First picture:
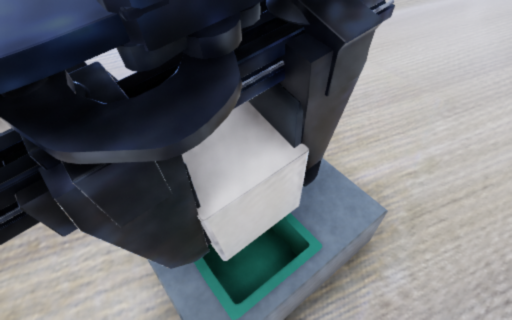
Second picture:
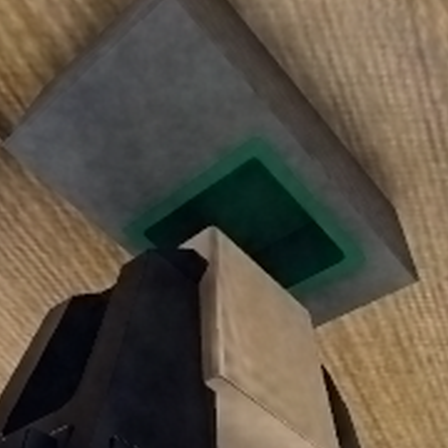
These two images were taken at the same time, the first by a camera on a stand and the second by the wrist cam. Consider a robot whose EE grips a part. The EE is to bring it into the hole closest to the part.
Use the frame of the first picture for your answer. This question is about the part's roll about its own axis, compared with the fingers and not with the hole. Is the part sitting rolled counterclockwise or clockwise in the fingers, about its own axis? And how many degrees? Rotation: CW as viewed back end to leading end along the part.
0.7 deg clockwise
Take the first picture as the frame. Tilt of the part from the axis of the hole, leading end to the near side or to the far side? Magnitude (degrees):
4.9 deg to the far side
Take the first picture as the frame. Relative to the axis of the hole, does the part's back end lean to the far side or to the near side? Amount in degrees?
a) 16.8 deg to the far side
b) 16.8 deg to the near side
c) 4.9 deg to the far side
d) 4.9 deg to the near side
d
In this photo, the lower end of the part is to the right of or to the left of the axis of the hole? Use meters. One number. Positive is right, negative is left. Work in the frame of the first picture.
-0.0021
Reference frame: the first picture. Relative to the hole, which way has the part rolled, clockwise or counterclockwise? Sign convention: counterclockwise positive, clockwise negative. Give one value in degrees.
-0.4
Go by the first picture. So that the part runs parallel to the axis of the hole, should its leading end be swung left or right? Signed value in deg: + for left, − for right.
+1.1
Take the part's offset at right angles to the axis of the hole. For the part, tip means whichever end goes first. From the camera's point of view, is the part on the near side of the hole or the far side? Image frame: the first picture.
The far side.
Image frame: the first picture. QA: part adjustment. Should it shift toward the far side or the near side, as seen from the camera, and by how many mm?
Near side, 7.5 mm
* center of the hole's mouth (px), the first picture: [247, 239]
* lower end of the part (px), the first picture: [236, 199]
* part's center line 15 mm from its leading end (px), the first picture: [231, 175]
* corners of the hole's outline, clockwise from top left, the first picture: [186, 234], [256, 188], [310, 245], [236, 306]
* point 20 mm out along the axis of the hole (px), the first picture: [244, 210]
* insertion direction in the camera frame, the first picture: [0.02, 0.64, 0.77]
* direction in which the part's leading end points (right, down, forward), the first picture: [0.03, 0.57, 0.82]
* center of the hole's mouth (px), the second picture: [243, 245]
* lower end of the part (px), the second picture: [205, 306]
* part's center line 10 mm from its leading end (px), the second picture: [205, 349]
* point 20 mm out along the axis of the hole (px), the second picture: [241, 317]
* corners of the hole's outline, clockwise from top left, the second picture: [140, 232], [255, 155], [348, 257], [234, 315]
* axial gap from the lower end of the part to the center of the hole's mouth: 0.0148 m
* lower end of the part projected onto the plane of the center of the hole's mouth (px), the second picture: [210, 255]
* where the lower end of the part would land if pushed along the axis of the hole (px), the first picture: [239, 221]
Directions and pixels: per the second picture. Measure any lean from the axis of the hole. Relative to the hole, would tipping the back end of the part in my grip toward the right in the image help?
No
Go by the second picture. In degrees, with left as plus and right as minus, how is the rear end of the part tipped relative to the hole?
-5.0°
